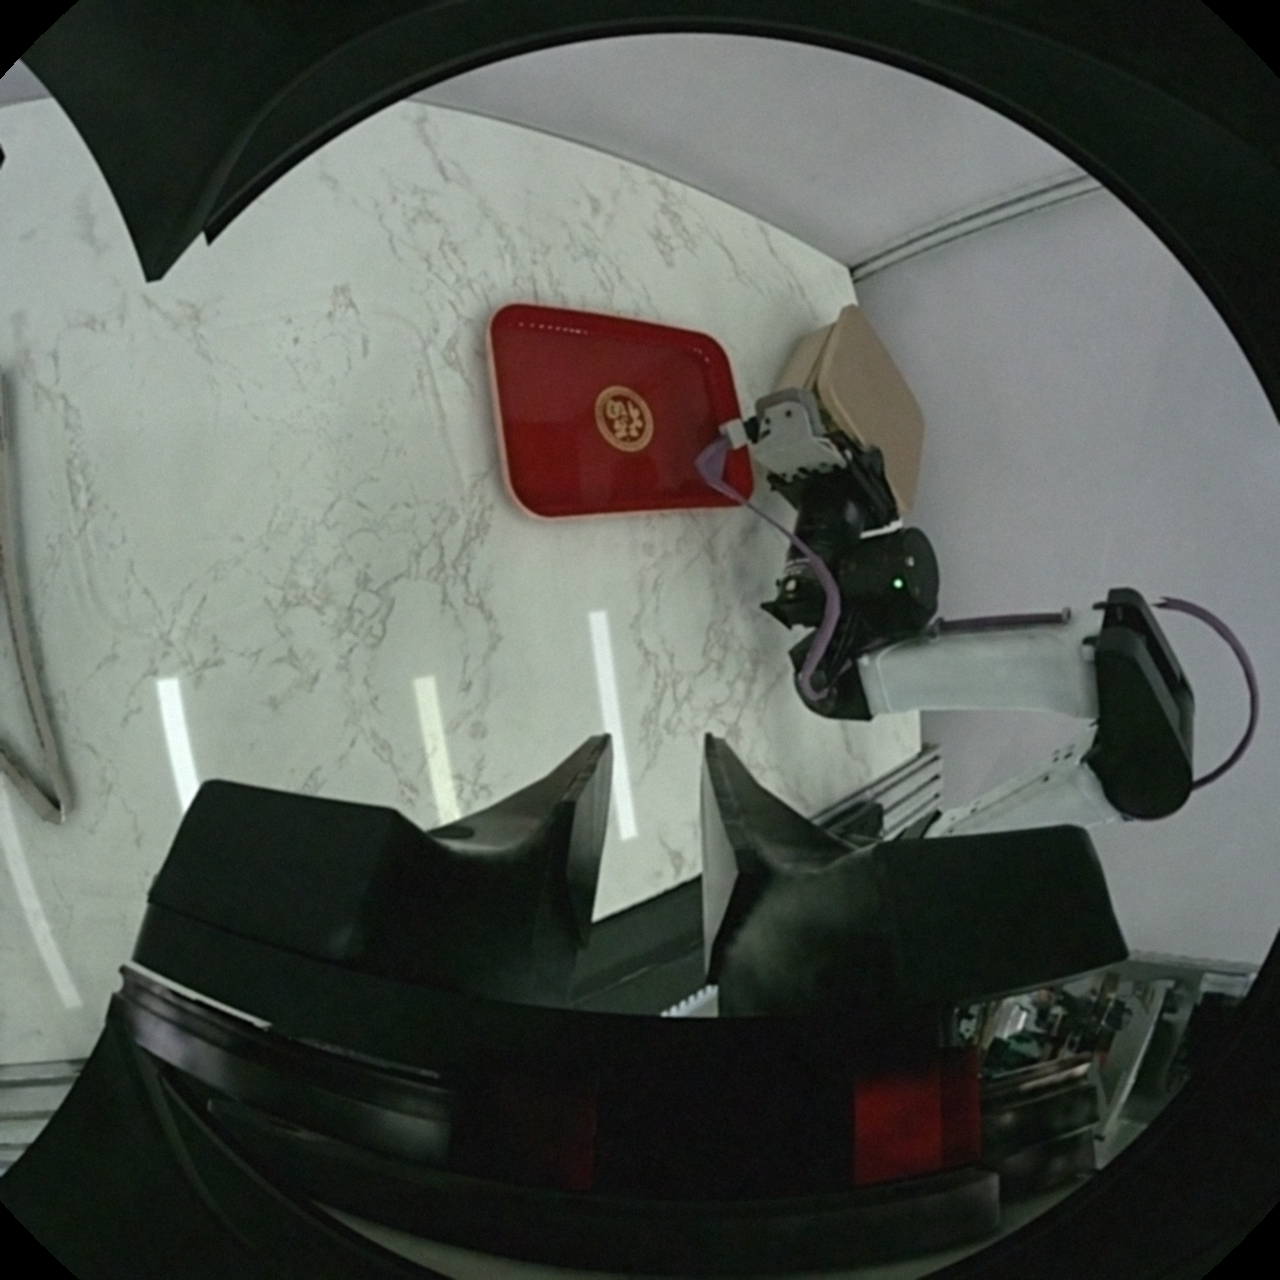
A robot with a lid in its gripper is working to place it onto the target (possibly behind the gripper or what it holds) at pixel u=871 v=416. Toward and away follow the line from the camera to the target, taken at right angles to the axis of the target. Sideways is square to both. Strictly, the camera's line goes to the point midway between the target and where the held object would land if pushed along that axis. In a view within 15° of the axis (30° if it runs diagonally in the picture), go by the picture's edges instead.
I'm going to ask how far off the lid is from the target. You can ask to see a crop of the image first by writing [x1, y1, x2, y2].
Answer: [650, 200, 1100, 650]
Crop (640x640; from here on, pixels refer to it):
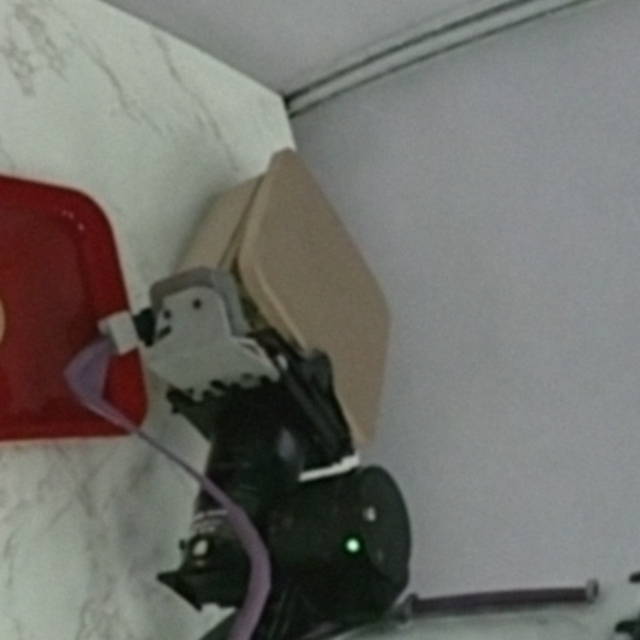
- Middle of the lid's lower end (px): (319, 294)
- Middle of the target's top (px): (315, 308)
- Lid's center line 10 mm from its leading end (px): (330, 291)
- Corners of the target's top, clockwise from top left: (277, 159), (384, 325), (347, 471), (218, 287)
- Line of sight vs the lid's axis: 68°
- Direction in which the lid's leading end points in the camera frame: [-0.64, 0.06, 0.76]
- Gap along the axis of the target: 12.5 mm
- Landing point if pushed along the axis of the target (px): (306, 299)
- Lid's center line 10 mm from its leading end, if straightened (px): (330, 291)

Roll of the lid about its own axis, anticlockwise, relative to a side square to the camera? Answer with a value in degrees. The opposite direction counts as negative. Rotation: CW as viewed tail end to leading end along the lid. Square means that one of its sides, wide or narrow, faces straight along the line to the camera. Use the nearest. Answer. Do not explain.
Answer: 31

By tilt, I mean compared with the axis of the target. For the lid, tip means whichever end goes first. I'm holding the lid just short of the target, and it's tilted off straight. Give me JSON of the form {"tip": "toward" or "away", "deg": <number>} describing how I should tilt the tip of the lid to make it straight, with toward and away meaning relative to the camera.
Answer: {"tip": "away", "deg": 4}

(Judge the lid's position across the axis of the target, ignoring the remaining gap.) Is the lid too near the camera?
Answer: Yes

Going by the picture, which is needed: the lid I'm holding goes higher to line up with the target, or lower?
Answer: lower

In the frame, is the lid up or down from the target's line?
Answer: It's up from the line in the frame.

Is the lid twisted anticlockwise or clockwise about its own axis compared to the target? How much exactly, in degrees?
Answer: 1° anticlockwise
